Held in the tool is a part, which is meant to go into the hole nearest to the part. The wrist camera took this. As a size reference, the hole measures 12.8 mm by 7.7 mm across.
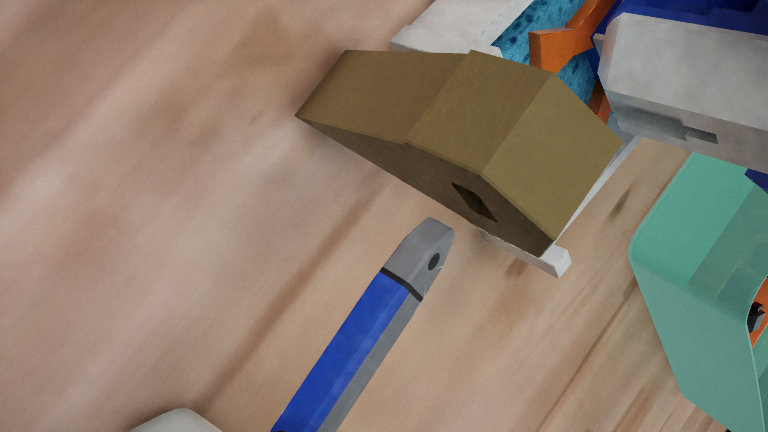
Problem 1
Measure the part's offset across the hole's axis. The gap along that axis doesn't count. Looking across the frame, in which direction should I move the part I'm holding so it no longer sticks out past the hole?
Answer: To the right.
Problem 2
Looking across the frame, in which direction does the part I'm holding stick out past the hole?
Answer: To the left.
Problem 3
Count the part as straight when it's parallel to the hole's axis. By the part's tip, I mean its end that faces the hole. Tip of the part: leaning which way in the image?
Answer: Left
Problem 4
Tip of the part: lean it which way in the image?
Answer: Right
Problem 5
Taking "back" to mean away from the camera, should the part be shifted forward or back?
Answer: forward
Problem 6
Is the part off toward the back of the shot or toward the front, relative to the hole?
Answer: Toward the back
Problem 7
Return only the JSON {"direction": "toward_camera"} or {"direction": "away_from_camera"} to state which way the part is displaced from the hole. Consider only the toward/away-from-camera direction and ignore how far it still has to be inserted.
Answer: {"direction": "away_from_camera"}
